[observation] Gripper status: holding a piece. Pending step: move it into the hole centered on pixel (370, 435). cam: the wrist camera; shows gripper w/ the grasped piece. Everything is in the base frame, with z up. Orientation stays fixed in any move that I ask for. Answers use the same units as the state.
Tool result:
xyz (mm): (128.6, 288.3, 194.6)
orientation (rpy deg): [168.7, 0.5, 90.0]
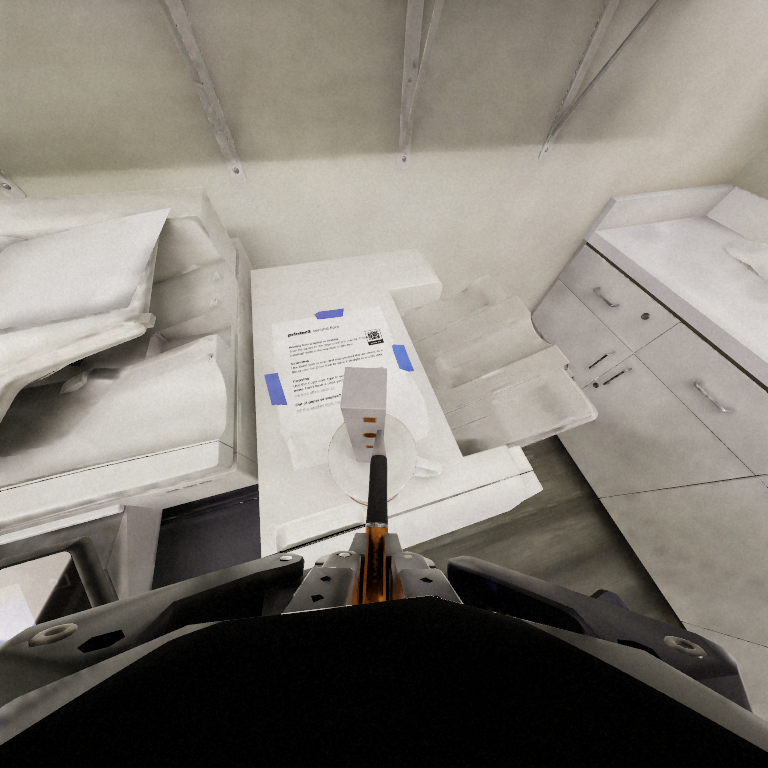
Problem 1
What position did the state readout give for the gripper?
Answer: (128.6, 288.3, 194.6)
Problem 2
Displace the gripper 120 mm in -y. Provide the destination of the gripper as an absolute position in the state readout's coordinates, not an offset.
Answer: (128.6, 168.3, 194.6)
